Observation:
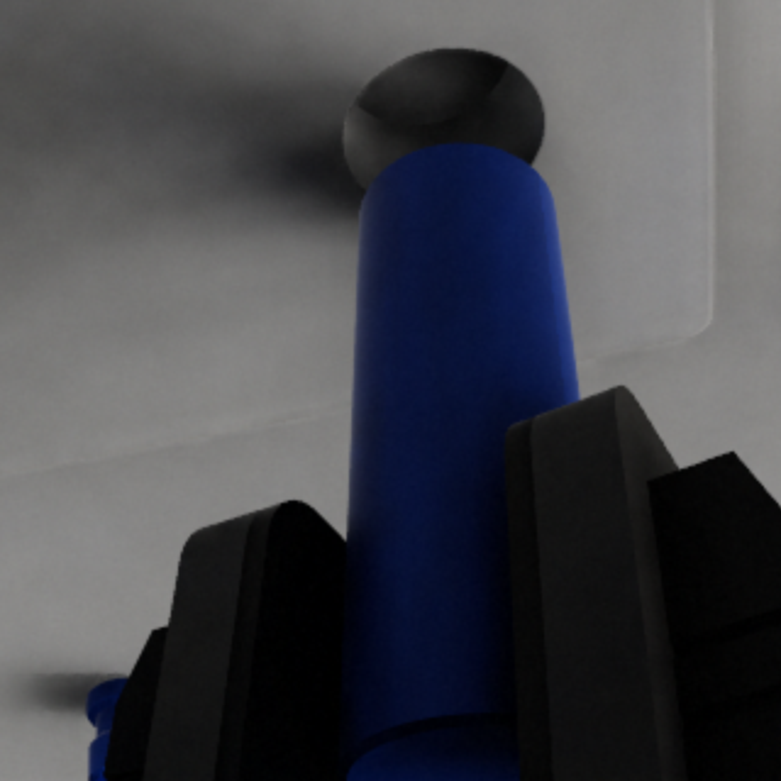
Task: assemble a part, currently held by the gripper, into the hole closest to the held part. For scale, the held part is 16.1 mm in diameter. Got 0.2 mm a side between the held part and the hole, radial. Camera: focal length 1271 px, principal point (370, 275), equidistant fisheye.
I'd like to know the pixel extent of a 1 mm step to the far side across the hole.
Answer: 9.6
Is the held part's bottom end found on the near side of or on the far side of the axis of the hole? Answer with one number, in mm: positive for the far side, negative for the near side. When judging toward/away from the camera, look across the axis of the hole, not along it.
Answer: 4
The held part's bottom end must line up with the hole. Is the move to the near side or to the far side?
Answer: Near side
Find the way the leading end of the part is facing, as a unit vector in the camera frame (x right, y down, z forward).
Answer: [0.02, -0.69, 0.73]
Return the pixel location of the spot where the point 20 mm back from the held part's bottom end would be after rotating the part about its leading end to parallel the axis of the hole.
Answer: (501, 395)
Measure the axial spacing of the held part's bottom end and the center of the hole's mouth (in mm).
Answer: 6 mm
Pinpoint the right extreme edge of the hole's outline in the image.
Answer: (543, 110)
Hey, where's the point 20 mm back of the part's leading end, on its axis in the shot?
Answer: (465, 402)
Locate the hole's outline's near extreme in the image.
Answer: (423, 52)
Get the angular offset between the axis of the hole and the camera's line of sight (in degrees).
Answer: 37 degrees
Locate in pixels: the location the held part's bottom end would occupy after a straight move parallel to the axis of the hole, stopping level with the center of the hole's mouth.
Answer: (446, 174)
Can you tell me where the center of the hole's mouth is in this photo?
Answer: (444, 135)
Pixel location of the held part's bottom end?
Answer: (457, 217)
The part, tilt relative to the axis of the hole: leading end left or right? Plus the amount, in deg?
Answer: Right, 7 degrees
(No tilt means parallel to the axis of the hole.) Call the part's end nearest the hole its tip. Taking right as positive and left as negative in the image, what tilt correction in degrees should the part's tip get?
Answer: -7°
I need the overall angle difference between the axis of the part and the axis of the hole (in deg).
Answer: 7 degrees
